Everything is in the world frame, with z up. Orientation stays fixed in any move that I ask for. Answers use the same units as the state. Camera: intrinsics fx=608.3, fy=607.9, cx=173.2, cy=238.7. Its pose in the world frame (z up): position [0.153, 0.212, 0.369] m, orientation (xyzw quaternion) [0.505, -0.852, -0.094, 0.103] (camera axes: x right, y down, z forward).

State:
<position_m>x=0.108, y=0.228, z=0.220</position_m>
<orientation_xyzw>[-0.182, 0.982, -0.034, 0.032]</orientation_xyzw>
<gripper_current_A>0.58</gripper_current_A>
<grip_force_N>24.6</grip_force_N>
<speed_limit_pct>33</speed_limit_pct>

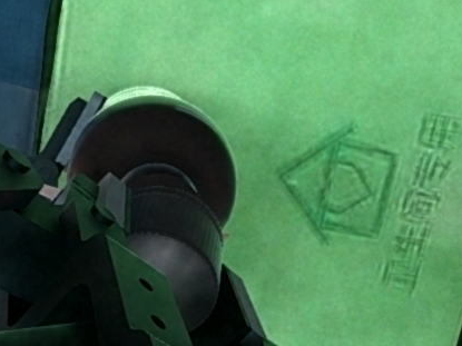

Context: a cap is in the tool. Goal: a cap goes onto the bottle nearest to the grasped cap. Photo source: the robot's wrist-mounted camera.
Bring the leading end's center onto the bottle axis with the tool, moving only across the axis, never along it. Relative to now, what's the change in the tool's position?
x=0.000, y=-0.001, z=0.000

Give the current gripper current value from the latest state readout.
0.58 A
